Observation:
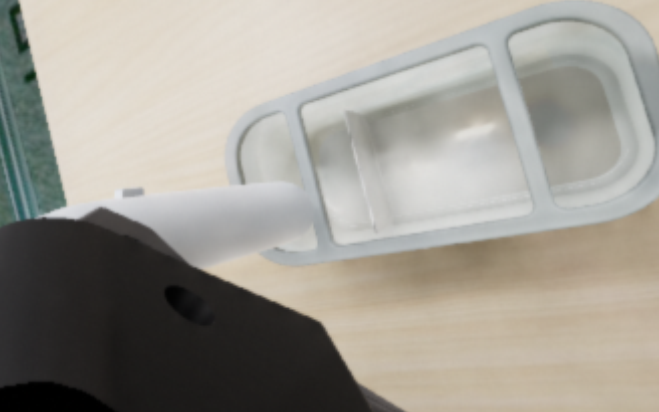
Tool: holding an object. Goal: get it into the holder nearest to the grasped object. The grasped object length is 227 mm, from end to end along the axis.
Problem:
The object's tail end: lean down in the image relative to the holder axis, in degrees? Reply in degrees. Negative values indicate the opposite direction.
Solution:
0
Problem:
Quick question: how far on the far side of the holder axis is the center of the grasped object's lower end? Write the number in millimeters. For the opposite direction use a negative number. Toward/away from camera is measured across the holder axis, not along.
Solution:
-16.4
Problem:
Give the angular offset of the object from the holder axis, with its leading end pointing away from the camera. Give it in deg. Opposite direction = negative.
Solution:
0
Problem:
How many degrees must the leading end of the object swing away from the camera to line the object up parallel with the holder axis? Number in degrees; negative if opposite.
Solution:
0
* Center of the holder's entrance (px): (271, 186)
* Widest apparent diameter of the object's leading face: 61 px
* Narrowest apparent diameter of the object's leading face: 58 px
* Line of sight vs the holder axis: 22°
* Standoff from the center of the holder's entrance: 31.6 mm
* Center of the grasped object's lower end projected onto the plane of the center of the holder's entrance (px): (311, 206)
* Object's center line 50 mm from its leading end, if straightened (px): (227, 223)
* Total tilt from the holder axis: 1°
